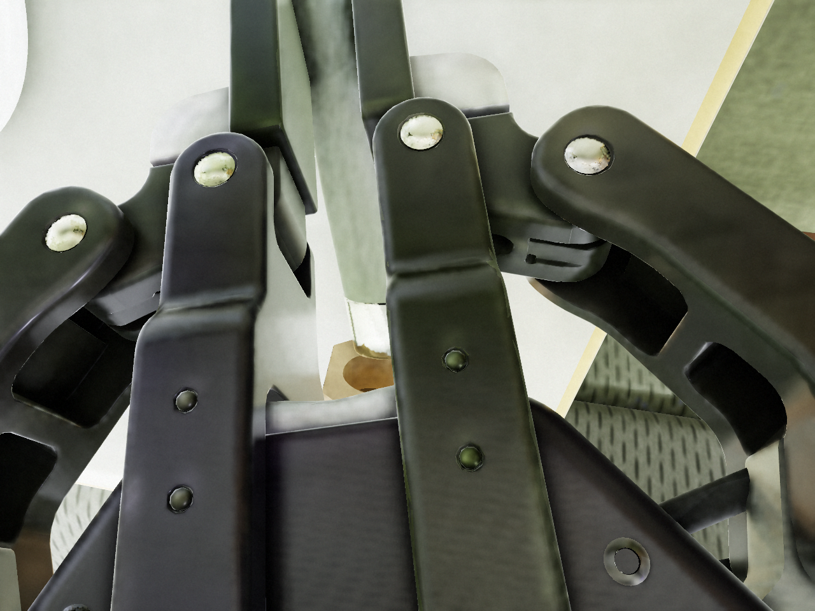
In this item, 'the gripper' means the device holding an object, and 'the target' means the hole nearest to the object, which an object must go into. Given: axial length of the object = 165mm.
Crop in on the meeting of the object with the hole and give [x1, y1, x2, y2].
[200, 90, 610, 500]
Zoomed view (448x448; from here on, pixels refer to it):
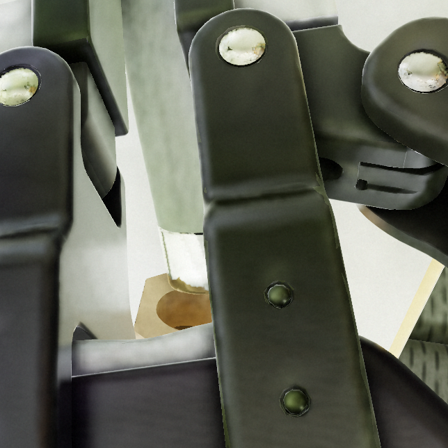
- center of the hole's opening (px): (195, 310)
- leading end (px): (205, 283)
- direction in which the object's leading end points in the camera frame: [0.12, 0.81, 0.57]
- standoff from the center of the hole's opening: 4 mm
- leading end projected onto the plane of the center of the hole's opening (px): (204, 295)

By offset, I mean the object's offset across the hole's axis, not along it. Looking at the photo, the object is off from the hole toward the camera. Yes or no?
No

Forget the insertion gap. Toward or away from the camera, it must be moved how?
Toward the camera

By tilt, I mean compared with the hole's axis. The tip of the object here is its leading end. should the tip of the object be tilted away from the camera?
yes

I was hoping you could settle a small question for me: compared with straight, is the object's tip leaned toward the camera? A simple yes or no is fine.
Yes

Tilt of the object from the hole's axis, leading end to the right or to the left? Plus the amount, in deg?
right, 10°

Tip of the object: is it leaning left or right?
Right.
